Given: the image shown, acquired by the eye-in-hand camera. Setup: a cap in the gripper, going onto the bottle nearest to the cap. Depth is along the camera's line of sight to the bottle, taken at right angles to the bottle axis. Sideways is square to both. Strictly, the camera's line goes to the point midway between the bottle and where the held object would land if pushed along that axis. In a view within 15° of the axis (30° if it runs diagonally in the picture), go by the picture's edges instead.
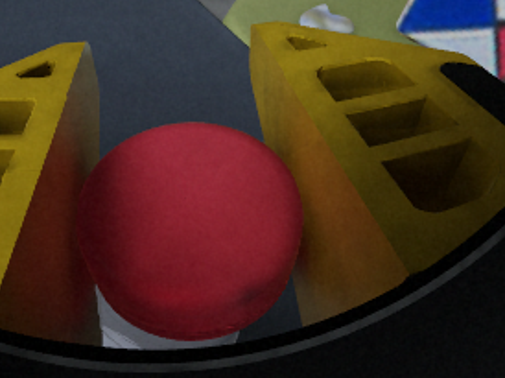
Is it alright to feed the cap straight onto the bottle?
Not yet. Tilt the cap's top 14° right and 18° away from the camera, pivoting on its lower end. Then guide it straight on.
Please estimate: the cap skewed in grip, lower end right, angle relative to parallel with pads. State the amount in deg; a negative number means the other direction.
0
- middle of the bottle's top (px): [178, 271]
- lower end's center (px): [192, 251]
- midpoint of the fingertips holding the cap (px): [172, 56]
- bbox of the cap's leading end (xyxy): [92, 172, 293, 341]
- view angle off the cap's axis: 24°
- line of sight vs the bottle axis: 35°
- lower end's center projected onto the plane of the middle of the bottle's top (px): [177, 271]
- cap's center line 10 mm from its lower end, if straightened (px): [215, 217]
